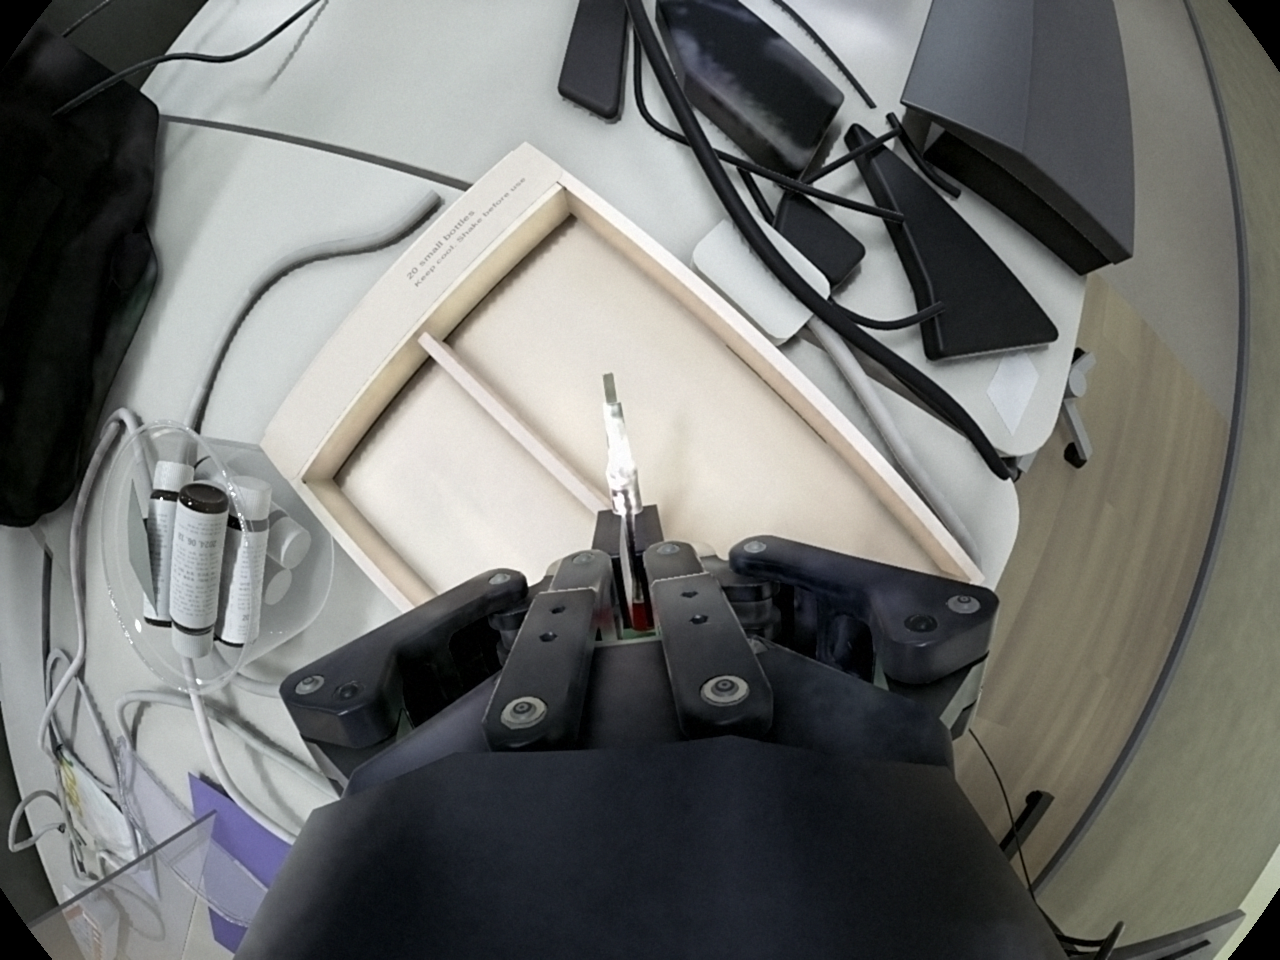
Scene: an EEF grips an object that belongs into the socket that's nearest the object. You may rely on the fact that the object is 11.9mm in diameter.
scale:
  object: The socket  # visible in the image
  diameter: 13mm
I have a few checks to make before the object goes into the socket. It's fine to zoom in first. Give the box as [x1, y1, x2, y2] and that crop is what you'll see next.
[550, 460, 770, 680]
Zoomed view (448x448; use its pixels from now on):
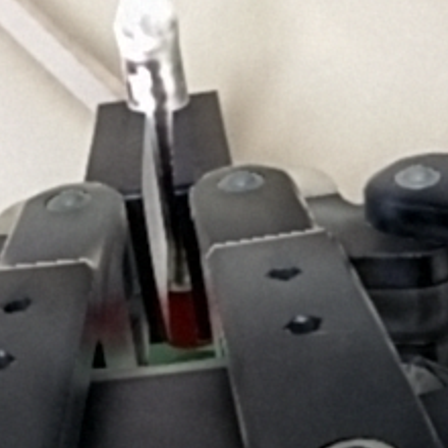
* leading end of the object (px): [194, 336]
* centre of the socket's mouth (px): [199, 372]
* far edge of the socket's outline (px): [196, 350]
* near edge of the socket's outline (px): [203, 395]
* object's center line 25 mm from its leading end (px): [173, 198]
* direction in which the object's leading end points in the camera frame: [0.13, 0.95, 0.28]
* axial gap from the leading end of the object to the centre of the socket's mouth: 5 mm
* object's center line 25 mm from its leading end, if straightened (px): [173, 198]
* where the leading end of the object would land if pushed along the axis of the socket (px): [198, 361]
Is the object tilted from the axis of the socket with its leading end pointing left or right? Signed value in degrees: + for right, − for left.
0
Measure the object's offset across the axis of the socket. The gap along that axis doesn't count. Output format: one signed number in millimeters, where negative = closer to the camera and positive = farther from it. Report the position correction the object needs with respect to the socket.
-3
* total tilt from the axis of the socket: 0°
